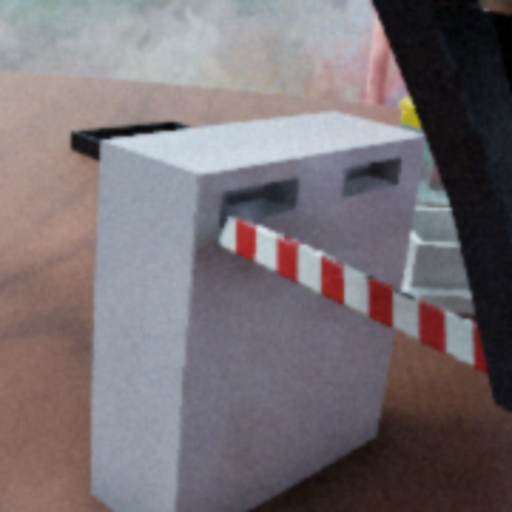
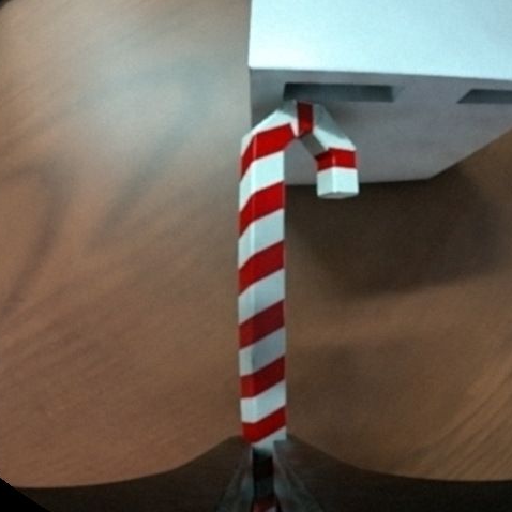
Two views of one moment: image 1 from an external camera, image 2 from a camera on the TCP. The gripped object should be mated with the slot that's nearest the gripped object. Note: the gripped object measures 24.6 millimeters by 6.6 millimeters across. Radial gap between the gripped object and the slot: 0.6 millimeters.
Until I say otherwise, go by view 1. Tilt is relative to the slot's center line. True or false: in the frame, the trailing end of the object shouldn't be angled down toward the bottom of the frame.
True

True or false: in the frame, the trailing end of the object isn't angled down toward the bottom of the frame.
False

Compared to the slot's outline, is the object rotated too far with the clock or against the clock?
with

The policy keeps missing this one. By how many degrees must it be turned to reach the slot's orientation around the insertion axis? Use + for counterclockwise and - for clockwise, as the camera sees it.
24°

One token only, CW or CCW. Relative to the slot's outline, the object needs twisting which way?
CCW

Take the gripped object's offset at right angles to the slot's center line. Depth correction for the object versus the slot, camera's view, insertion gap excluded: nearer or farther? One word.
farther

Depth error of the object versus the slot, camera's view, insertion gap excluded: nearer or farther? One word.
nearer

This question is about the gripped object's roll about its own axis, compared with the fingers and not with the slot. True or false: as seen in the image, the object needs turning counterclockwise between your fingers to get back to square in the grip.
True

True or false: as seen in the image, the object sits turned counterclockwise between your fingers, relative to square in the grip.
False

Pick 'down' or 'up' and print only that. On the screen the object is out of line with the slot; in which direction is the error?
down

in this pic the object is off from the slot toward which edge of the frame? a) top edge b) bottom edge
b
